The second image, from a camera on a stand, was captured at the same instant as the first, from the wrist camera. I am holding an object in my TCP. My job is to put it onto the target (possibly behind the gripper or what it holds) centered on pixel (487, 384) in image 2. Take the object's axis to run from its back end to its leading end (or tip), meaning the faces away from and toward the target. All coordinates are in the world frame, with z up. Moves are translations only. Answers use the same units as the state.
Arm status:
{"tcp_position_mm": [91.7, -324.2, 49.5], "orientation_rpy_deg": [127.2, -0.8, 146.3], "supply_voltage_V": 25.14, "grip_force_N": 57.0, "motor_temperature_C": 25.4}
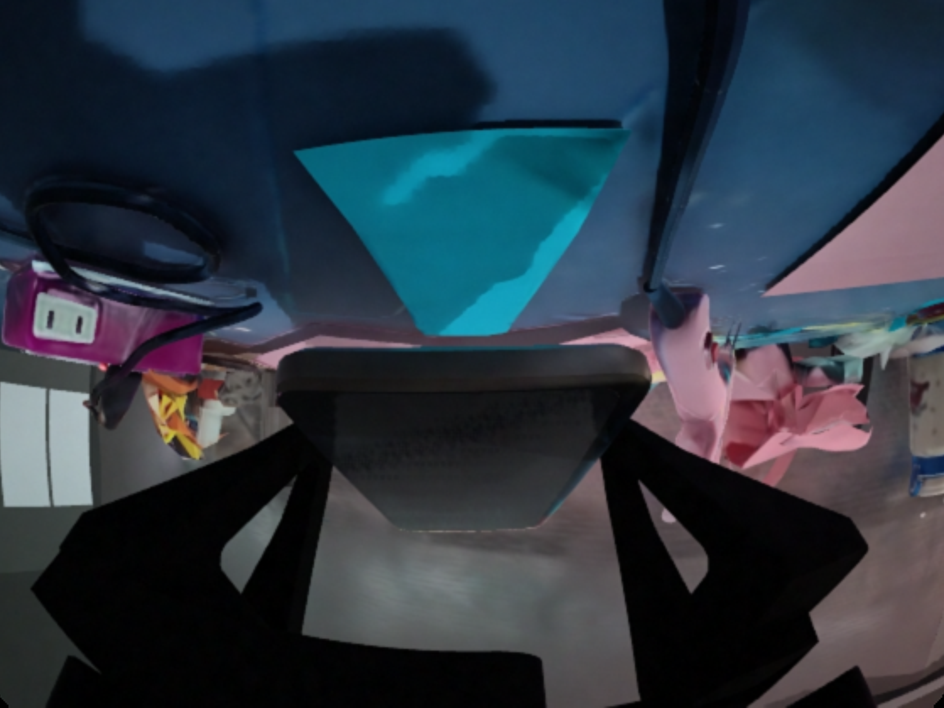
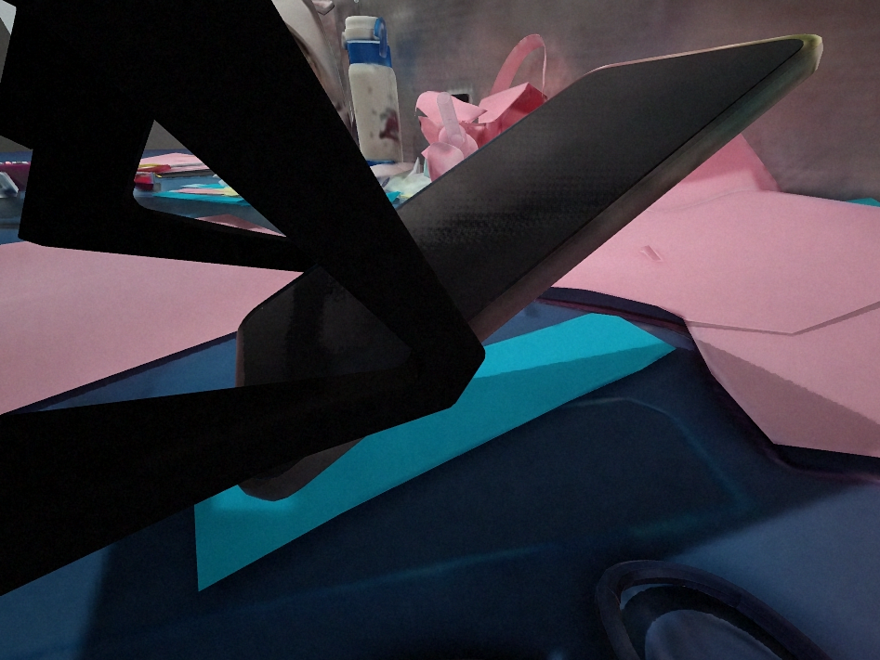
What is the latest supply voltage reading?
25.14 V
